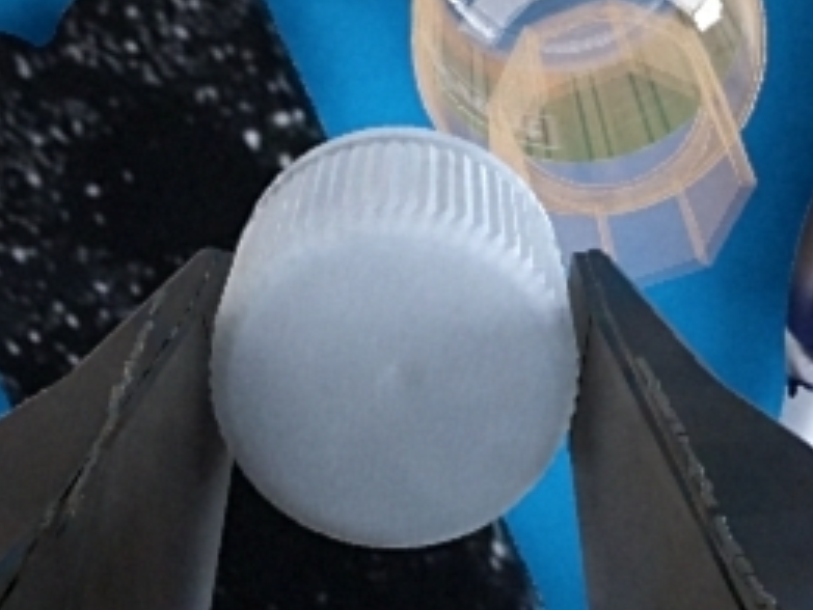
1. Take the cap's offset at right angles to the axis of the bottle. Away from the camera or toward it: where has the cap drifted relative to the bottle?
Away from it

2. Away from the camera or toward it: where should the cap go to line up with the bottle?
Toward it

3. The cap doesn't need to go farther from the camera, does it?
No, it doesn't.

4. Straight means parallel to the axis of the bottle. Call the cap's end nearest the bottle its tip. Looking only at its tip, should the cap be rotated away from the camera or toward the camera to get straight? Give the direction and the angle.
Toward the camera, 6°

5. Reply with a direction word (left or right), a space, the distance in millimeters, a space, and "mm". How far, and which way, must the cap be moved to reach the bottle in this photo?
right 23.2 mm
